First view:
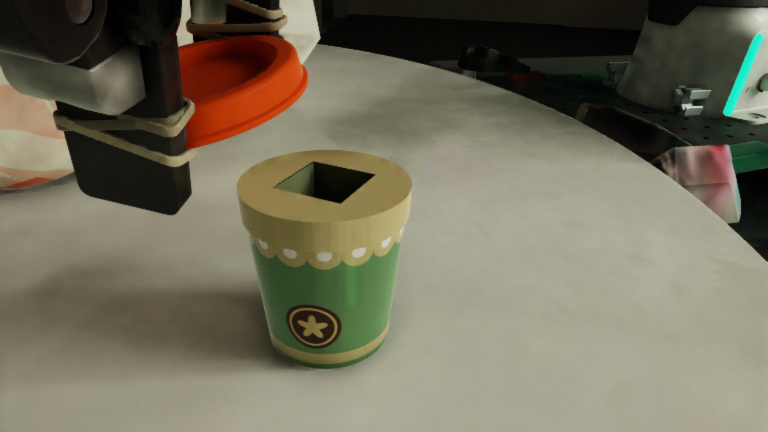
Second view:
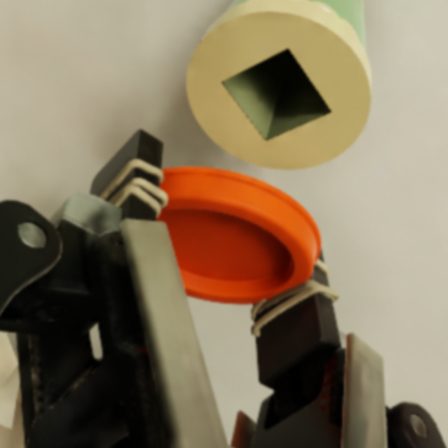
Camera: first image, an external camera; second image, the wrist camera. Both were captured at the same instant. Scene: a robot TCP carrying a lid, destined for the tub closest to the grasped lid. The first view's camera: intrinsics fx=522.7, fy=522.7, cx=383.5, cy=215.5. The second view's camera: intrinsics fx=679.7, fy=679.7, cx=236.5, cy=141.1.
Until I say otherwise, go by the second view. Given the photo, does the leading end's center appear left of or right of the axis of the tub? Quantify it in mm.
3.7 mm left
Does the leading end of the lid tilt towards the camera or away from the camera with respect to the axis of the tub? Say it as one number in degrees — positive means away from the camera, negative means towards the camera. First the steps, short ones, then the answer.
If it were straight, the lid would be seen about 46° from end-on
It's seen about 58° from end-on
Its tail end leans 58 - 46 = 12° away from the camera, so its leading end points towards the camera
Answer: -12
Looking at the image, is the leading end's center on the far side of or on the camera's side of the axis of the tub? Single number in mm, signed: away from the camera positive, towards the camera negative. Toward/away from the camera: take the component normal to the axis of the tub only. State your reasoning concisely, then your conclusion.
The second view: leading end at (217, 231), tub at (276, 97)
The first view: leading end at (202, 100), tub at (325, 180)
Let g be the gap along the axis, d the offset away from the second view's camera, and s the offset to the right in the second view
s ≈ -3.7 mm
In the second view it looks 36.2 mm out along the axis: 0.56 g + 0.83 d + 0.02 s = 36.2
In the first view it looks 19.7 mm out along the axis: 0.91 g - 0.08 d - 0.4 s = 19.7
Solving: g = 22.5 mm, d = 28.5 mm
Answer: 28.5
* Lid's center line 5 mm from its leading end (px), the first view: (195, 80)
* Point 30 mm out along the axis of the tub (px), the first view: (322, 67)
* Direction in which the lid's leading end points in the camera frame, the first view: [0.15, 0.80, 0.58]
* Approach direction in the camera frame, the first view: [-0.03, 0.88, 0.47]
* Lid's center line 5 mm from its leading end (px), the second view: (213, 248)
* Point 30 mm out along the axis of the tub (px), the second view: (253, 172)
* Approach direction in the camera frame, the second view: [0.21, -0.59, 0.78]
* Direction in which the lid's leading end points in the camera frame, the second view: [0.17, -0.76, 0.63]
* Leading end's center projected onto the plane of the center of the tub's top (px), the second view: (236, 174)
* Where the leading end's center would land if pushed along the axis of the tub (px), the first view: (214, 185)
